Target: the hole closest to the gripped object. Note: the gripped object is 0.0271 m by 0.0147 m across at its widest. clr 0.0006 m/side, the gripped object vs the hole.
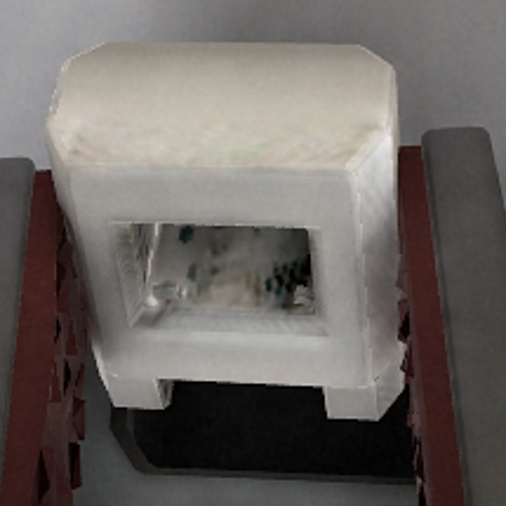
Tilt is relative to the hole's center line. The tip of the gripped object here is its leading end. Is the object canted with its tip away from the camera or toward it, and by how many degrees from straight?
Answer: Tip away from the camera, 4.8°
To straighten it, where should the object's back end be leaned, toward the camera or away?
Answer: It should be leaned away from the camera.
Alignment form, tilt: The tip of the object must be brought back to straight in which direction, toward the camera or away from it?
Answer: The tip must be brought back 4.8° toward the camera.
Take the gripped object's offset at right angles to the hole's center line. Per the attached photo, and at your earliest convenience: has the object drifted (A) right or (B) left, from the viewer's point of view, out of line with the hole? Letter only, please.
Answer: B
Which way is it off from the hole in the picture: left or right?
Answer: Left
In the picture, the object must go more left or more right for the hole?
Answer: More right
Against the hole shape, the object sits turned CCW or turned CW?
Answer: CW
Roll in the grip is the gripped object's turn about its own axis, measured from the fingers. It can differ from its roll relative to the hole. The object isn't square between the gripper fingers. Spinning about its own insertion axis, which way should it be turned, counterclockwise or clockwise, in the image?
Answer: counterclockwise
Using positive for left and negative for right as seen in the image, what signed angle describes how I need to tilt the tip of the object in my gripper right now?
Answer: 6.4°
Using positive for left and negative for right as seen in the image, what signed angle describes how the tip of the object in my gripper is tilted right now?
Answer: -6.4°
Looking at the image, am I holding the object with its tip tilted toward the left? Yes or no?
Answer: No
